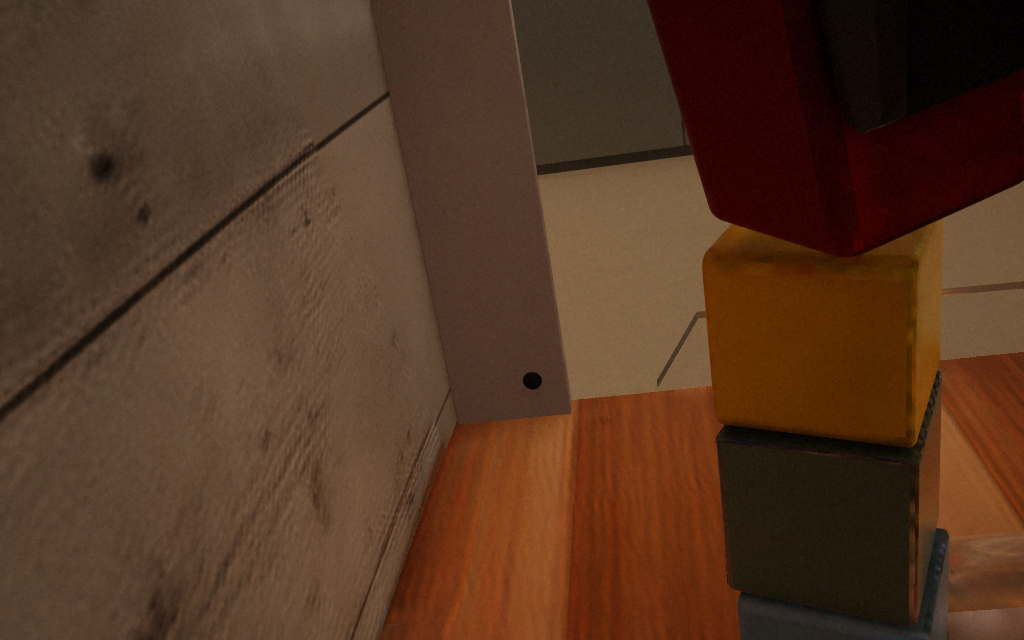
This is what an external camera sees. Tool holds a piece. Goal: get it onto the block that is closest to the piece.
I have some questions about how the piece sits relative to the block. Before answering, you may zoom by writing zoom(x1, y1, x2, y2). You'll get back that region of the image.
zoom(424, 0, 1024, 600)
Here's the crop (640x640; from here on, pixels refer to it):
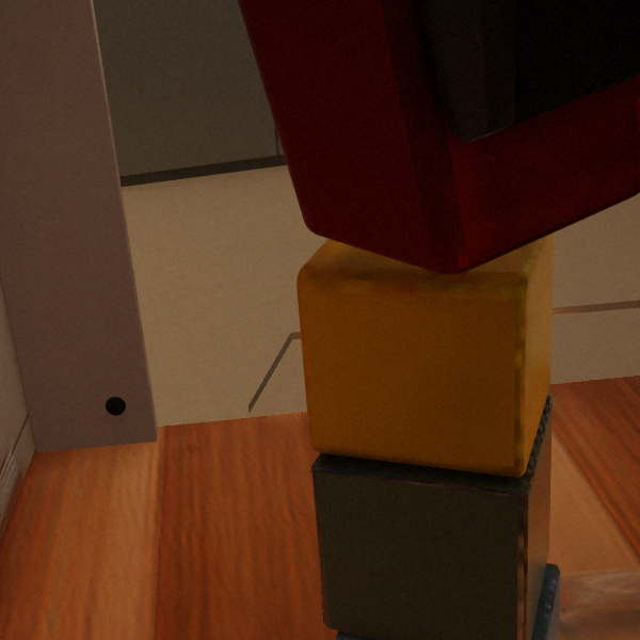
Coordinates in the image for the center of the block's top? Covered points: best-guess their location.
[427, 238]
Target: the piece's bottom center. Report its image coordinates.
[466, 160]
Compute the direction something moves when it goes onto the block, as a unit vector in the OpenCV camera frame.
[0.16, 0.91, 0.39]
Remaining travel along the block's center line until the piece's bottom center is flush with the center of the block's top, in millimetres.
14.0 mm
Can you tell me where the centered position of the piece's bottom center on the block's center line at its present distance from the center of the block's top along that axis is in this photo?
[424, 139]
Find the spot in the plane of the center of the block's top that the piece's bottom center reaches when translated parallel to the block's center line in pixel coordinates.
[467, 267]
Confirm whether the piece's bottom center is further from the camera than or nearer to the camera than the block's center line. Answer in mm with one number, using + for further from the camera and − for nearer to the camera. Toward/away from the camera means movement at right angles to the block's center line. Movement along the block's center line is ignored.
-12.2
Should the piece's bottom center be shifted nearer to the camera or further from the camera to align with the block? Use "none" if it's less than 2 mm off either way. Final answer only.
further
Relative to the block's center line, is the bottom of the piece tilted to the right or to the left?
right
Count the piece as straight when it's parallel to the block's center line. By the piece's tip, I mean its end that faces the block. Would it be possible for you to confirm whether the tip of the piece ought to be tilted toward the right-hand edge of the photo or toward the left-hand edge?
It ought to be tilted toward the left-hand edge.
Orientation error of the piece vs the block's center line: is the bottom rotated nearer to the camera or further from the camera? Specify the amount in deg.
further, 21.1°
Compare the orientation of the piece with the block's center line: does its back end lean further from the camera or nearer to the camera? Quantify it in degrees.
nearer, 21.1°
